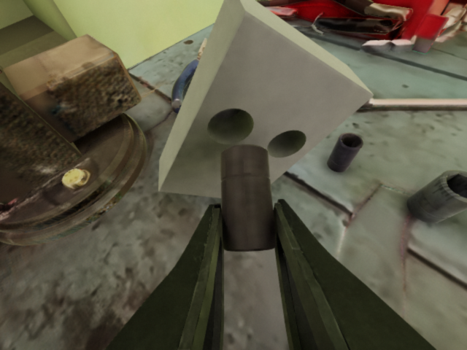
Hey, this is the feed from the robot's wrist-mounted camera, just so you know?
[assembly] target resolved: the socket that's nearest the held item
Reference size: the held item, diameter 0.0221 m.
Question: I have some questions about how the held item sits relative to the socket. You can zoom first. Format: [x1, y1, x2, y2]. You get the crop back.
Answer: [110, 60, 360, 310]
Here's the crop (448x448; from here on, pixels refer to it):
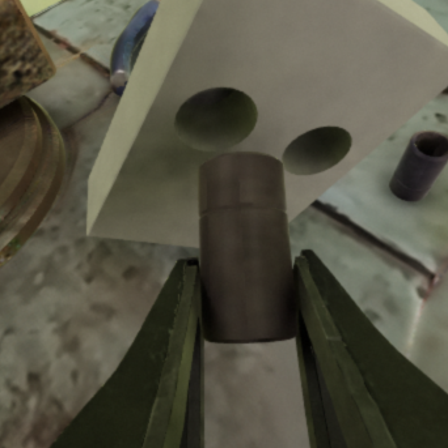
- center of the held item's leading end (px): (239, 166)
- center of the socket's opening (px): (216, 122)
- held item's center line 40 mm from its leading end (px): (249, 327)
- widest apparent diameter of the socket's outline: 85 px
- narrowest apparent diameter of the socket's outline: 62 px
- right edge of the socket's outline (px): (257, 111)
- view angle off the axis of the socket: 44.0°
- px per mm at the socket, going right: 3.5
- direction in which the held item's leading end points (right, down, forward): [-0.04, -0.97, 0.25]

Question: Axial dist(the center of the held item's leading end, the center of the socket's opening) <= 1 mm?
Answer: no
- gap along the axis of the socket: 17.7 mm
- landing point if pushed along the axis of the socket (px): (227, 119)
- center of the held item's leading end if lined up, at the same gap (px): (227, 169)

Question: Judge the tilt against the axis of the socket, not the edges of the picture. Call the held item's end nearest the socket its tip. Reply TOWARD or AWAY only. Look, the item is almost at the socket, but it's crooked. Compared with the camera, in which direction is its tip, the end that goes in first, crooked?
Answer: TOWARD

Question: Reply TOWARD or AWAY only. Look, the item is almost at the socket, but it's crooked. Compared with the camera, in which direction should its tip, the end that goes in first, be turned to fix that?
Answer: AWAY

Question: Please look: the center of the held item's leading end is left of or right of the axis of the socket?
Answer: right

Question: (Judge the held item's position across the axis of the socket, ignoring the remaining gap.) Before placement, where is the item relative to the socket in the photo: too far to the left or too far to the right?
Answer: It's too far to the right.

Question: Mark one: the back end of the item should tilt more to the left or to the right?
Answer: right

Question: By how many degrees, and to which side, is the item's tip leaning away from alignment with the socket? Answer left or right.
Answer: 10.2 degrees, right
